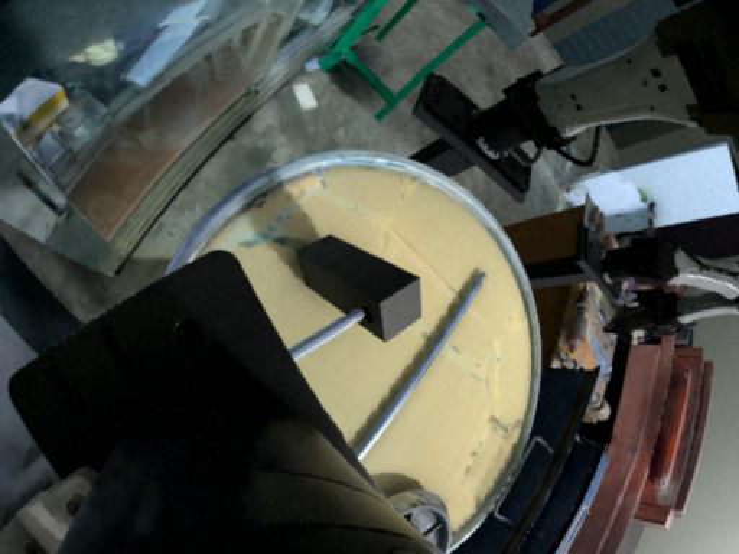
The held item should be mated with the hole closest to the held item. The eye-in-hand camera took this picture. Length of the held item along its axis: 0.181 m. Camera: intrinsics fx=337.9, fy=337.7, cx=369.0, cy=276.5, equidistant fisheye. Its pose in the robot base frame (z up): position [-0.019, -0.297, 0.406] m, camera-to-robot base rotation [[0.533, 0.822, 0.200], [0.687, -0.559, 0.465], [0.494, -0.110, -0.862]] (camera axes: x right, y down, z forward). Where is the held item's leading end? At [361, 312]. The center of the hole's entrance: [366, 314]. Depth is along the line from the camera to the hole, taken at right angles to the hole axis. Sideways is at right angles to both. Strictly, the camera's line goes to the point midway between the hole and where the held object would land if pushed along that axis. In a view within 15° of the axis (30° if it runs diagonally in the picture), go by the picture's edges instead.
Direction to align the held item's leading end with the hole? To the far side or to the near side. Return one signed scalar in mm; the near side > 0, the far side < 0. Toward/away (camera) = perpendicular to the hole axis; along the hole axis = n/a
-2.6

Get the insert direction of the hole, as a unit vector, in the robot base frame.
[0.14, 0.99, 0.00]

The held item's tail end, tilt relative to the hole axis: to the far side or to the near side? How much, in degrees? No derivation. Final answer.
Far side, 7°

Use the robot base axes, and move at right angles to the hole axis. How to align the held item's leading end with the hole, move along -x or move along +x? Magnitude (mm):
+x, 2.9 mm

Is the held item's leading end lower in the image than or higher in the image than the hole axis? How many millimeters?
Higher, 2.3 mm

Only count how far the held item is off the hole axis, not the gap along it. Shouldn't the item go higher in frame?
No

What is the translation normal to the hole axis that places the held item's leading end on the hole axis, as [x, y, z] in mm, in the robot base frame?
[2.9, -0.4, -2.0]

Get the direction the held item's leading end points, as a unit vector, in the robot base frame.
[0.11, 0.99, 0.11]

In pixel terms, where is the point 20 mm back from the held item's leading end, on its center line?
[330, 331]

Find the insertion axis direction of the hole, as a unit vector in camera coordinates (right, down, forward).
[0.76, -0.44, 0.49]

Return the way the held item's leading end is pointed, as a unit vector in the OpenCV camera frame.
[0.79, -0.47, 0.39]

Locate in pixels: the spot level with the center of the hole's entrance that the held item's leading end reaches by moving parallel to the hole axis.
[366, 309]
